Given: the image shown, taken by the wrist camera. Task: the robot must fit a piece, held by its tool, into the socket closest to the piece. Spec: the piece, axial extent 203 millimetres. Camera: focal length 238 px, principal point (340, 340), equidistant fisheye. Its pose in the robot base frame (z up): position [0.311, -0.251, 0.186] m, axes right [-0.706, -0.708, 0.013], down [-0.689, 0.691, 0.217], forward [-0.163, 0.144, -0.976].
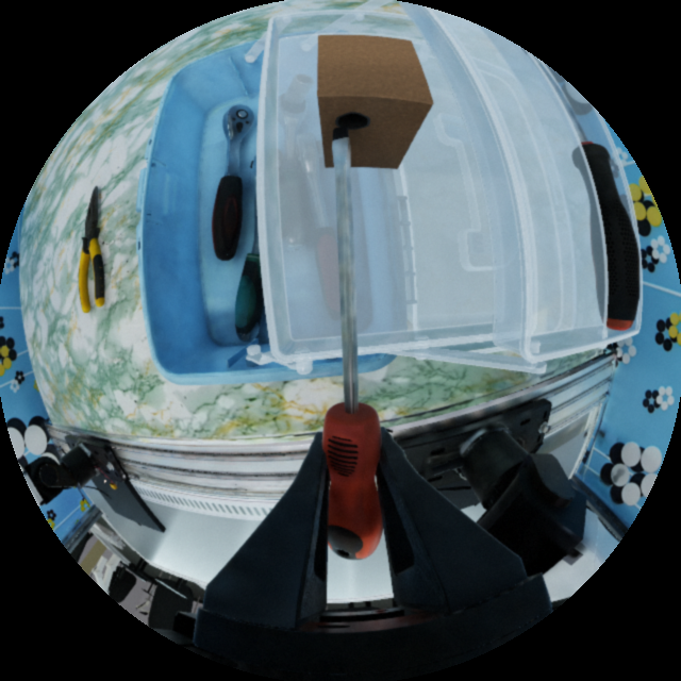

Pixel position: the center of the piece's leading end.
(340, 127)
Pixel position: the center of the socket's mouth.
(352, 121)
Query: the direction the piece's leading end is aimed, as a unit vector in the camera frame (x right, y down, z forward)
[-0.04, -0.97, -0.23]
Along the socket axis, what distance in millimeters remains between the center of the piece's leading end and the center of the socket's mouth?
3 mm
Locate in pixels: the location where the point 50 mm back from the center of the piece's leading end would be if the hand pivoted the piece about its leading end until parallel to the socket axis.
(346, 260)
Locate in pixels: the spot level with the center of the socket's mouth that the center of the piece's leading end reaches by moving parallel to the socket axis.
(339, 122)
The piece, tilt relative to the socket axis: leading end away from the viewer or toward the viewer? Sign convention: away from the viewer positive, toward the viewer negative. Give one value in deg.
-1
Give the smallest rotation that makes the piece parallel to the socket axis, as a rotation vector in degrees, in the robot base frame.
[0, 1, -1]
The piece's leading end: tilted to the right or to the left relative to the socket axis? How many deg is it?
0°
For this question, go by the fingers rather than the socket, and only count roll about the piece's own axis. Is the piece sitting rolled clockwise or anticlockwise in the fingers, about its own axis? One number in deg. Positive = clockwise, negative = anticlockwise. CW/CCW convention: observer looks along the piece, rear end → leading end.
-25
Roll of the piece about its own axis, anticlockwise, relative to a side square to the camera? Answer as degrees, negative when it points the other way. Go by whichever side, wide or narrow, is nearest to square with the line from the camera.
22
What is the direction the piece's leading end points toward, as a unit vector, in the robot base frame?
[0.74, -0.67, 0.01]
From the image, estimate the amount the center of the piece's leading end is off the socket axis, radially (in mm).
5 mm
